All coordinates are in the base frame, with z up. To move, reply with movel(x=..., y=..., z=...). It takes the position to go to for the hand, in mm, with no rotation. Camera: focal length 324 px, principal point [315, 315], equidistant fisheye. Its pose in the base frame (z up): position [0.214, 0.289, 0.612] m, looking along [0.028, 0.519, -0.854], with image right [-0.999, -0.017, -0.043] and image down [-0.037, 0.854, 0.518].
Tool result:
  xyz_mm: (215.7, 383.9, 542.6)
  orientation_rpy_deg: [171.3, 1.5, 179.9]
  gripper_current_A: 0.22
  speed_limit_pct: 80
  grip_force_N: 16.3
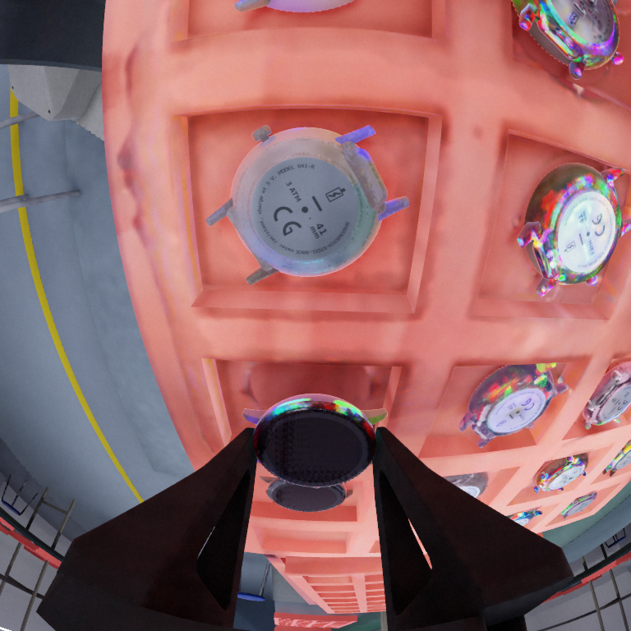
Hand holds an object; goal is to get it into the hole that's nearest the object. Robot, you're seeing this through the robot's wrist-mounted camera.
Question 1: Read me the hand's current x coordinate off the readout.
215.7
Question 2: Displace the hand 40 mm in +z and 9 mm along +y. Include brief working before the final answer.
Now at (215.7, 383.9, 542.6)
Move by (0.0, 9.0, 40.0)
x: 215.7 + 0.0 = 215.7
y: 383.9 + 9.0 = 392.9
z: 542.6 + 40.0 = 582.6
Answer: movel(x=215.7, y=392.9, z=582.6)
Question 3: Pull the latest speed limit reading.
80%
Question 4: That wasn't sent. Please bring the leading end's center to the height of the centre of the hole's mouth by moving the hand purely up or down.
movel(x=215.7, y=383.9, z=536.5)
